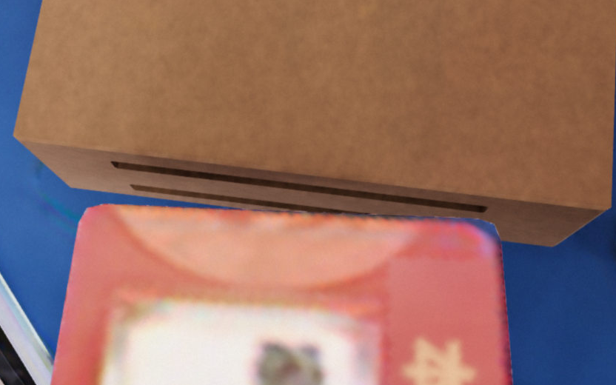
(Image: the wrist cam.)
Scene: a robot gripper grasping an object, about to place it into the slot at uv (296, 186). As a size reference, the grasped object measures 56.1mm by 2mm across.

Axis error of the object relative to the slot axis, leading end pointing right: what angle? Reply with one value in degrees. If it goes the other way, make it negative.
-4
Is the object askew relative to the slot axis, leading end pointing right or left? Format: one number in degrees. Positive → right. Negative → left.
-4
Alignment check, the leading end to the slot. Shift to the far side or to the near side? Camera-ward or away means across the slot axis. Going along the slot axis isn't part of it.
Far side
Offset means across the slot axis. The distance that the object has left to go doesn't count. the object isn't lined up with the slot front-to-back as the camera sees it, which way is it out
forward, toward the camera
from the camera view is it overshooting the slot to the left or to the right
to the left
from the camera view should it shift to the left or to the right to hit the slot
to the right
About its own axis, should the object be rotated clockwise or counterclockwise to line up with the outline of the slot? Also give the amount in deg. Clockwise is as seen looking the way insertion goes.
0°
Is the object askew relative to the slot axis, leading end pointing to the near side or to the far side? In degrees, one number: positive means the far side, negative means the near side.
16
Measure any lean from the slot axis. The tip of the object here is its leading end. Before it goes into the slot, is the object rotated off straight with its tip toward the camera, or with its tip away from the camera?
It's rotated with its tip away from the camera.
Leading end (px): (288, 213)
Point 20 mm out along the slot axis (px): (280, 315)
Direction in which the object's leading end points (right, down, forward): [0.05, -0.83, 0.55]
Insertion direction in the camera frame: [0.13, -0.95, 0.30]
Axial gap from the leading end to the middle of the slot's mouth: 8 mm
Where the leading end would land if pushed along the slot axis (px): (296, 155)
